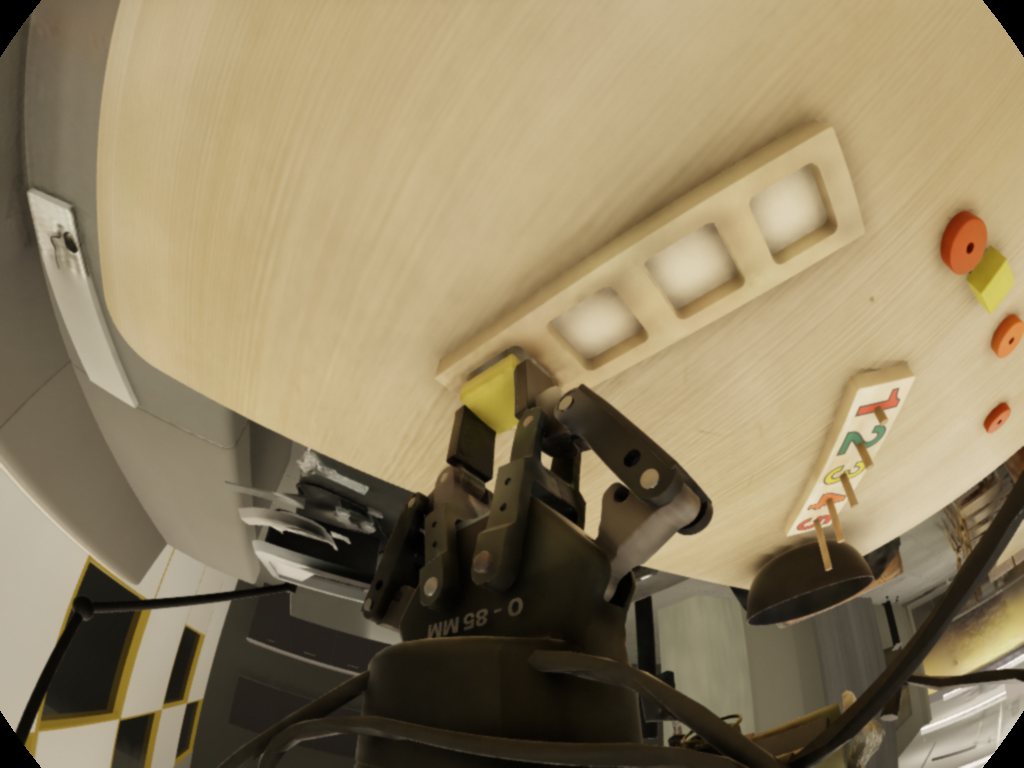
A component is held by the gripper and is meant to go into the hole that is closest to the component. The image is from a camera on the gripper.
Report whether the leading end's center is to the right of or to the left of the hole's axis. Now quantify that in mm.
3.8 mm left
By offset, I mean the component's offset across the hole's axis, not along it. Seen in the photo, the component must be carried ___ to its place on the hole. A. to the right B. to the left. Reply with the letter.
A
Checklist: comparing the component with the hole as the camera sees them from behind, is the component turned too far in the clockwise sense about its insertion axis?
Yes
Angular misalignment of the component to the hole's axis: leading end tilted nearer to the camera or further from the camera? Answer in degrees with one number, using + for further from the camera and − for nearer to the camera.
8
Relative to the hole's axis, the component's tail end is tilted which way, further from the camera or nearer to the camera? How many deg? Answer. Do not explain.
8 deg nearer
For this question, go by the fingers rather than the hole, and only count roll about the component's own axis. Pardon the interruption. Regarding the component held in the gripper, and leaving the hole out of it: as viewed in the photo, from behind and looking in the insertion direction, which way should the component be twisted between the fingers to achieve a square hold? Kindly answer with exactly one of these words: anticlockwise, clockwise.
anticlockwise
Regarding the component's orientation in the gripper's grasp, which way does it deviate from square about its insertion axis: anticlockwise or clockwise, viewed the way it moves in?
Clockwise
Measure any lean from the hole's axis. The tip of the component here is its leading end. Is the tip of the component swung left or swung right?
It's swung left.
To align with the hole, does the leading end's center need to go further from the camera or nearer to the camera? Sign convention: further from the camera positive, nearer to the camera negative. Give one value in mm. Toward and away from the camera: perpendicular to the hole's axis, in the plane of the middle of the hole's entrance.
0.9
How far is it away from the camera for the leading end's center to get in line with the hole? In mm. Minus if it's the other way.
0.9
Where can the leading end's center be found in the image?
(505, 389)
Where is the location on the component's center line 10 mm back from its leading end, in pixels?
(504, 402)
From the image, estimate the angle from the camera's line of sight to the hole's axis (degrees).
44
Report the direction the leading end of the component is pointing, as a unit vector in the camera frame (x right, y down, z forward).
[0.02, -0.60, 0.80]
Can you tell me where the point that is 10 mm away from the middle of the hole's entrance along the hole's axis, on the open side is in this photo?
(512, 397)
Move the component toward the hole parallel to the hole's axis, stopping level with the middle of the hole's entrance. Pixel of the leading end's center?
(506, 380)
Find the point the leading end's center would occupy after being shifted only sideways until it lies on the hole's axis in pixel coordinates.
(512, 391)
